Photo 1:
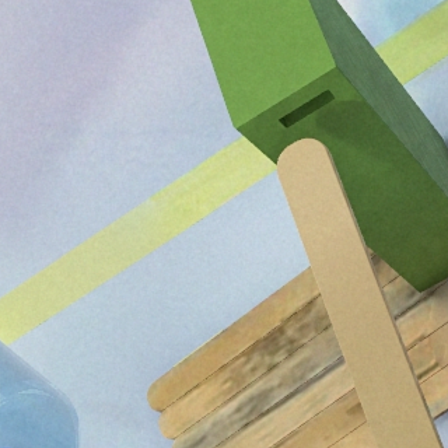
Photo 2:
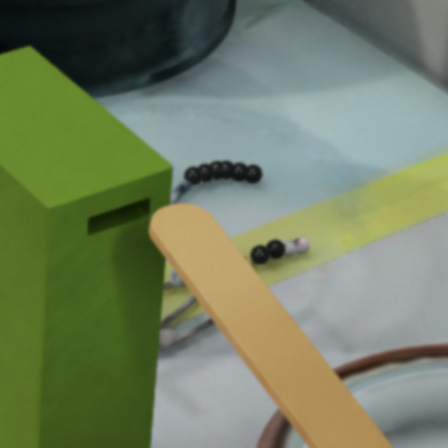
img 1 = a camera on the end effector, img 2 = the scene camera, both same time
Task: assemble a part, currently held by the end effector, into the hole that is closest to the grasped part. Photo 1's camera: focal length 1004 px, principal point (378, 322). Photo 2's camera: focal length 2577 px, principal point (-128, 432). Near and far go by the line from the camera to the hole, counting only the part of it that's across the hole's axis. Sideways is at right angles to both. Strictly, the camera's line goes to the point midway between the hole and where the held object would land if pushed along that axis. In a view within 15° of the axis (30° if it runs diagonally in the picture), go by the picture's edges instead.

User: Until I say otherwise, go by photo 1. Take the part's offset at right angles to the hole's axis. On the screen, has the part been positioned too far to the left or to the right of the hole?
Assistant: It has been positioned too far to the left.
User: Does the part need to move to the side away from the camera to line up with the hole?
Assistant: Yes
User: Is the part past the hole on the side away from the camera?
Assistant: No
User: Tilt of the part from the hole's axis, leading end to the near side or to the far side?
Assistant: Near side
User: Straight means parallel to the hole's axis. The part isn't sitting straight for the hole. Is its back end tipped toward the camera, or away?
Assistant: Away
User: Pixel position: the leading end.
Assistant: (296, 144)
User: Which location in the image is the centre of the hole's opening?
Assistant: (307, 109)
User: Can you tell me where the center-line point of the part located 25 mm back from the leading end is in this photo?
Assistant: (345, 275)
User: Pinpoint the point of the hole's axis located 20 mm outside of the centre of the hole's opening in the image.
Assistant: (339, 193)
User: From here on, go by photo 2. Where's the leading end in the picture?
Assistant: (168, 209)
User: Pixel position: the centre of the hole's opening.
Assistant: (119, 216)
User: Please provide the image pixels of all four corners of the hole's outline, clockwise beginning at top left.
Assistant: (88, 217), (150, 197), (149, 215), (87, 236)
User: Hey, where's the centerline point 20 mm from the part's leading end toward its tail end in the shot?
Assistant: (241, 304)
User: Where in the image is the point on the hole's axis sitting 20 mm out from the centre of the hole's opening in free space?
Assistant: (197, 285)
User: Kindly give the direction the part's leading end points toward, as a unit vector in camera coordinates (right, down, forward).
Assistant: [-0.43, -0.70, 0.57]
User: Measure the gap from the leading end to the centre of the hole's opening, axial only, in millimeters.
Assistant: 13.6
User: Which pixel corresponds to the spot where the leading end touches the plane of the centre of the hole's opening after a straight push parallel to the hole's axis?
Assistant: (114, 163)
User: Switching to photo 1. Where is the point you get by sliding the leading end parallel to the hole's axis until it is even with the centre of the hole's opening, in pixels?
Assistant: (274, 85)
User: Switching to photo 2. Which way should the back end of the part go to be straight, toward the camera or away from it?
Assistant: Toward the camera, by 6°.
